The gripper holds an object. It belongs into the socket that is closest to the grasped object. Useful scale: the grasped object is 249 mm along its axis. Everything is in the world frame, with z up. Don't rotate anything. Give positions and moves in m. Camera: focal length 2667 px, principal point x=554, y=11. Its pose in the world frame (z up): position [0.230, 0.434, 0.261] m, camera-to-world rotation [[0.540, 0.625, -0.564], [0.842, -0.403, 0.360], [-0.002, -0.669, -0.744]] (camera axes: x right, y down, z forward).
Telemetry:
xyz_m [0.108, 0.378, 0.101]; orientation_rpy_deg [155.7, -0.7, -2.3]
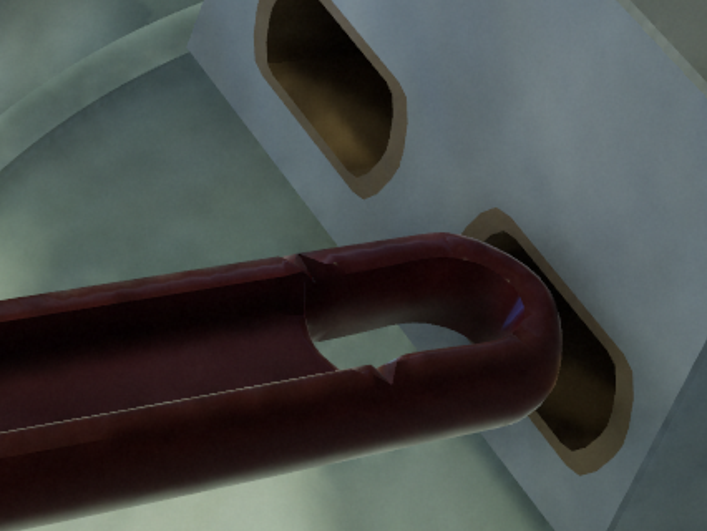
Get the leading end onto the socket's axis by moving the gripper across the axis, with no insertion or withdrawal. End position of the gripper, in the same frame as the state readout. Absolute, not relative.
[0.107, 0.376, 0.097]
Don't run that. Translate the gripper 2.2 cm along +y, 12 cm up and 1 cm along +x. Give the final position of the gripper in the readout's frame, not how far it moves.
[0.118, 0.400, 0.221]
